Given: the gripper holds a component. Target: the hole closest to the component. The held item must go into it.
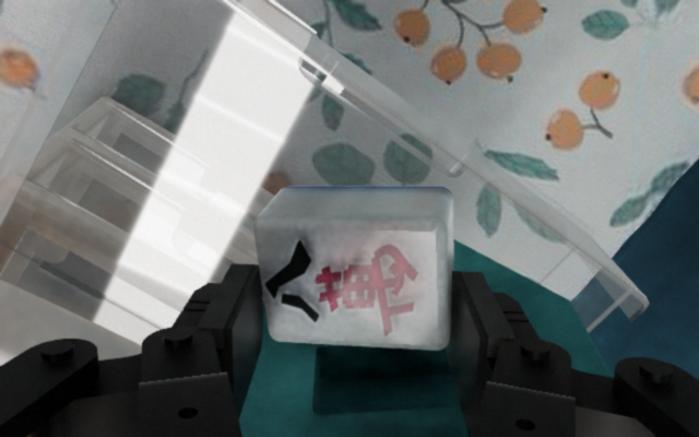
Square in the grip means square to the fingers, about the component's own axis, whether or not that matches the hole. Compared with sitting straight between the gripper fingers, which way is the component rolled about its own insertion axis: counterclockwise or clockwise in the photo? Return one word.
clockwise
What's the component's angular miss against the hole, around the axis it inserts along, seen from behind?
12 degrees clockwise
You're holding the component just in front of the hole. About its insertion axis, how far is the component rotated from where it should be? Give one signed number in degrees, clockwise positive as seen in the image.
+12°
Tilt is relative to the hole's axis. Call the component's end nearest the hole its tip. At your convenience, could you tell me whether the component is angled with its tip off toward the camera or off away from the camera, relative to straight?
Toward
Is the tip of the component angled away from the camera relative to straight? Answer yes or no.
no
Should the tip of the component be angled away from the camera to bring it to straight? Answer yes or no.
yes
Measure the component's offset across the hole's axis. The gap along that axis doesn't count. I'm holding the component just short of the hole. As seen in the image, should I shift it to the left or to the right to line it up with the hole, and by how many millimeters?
To the right, 10.5 mm
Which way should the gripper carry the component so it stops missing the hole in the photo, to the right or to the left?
It should carry it to the right.
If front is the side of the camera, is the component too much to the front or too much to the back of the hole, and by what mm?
Too much to the back, 3.3 mm.
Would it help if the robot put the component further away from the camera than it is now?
No
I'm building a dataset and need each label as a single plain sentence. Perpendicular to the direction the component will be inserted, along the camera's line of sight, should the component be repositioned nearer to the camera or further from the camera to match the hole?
It should be repositioned nearer to the camera.
